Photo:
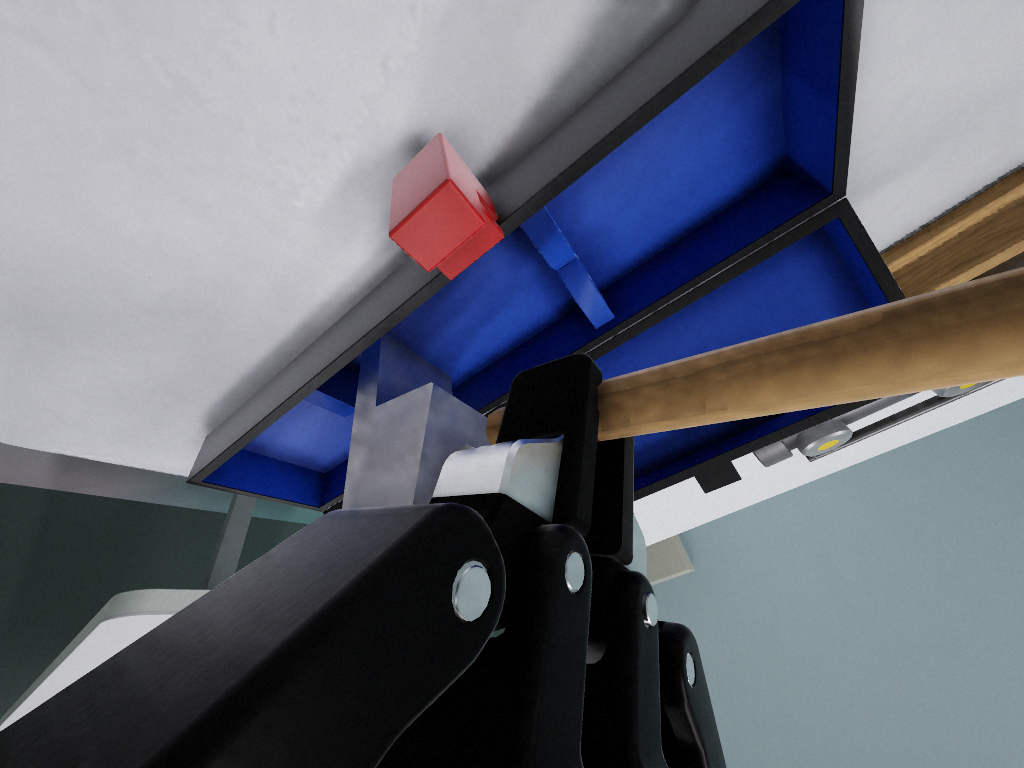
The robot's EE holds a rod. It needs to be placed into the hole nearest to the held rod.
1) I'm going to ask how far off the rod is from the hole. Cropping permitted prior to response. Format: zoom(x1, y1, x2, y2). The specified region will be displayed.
zoom(400, 390, 570, 560)
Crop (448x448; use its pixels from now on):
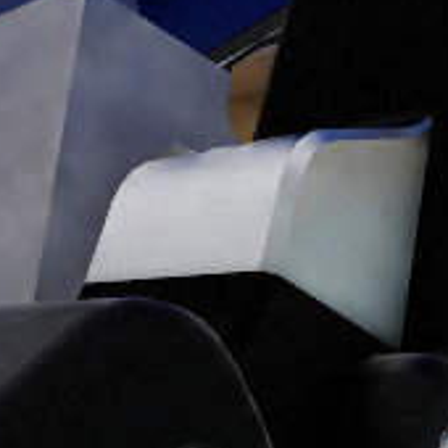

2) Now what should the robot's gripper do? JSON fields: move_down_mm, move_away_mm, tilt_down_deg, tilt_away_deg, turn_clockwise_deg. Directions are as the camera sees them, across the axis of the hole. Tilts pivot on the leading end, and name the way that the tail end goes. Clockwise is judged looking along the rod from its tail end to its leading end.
{"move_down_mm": 7.5, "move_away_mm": -0.2, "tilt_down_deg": -4, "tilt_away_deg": 8, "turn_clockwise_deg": 0}
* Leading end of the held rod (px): (263,111)
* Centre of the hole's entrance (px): (187,206)
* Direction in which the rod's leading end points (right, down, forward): [-0.75, 0.24, 0.61]
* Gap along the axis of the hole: 13 mm
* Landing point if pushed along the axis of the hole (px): (171,138)
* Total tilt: 9°
